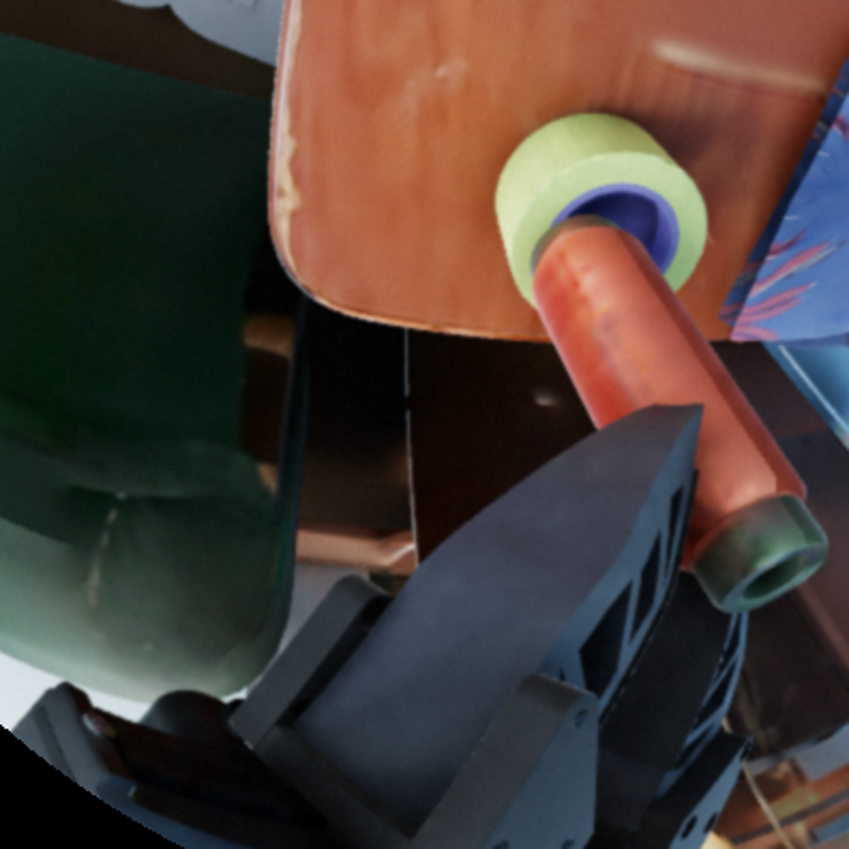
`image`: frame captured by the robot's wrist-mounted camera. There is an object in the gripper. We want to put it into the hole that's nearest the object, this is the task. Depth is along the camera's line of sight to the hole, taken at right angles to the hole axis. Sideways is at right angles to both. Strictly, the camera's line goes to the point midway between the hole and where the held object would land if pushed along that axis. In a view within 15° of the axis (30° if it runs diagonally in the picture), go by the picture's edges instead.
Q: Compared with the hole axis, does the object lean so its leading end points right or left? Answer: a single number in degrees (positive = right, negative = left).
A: -4

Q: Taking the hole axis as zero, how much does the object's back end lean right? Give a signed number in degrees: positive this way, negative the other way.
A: 4

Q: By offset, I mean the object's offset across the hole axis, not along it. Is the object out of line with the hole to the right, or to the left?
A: left

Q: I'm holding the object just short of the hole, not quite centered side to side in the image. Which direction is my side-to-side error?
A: Leftward.

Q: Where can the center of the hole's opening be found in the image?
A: (613, 247)

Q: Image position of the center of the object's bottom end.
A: (579, 259)

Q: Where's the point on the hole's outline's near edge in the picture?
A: (589, 199)

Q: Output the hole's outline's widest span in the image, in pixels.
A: 124 px

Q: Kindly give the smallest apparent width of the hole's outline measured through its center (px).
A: 101 px

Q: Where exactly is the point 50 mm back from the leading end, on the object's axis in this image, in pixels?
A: (642, 360)

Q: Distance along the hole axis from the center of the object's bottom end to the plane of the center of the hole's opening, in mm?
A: 1.8 mm

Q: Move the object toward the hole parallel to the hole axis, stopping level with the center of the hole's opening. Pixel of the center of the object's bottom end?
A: (578, 256)
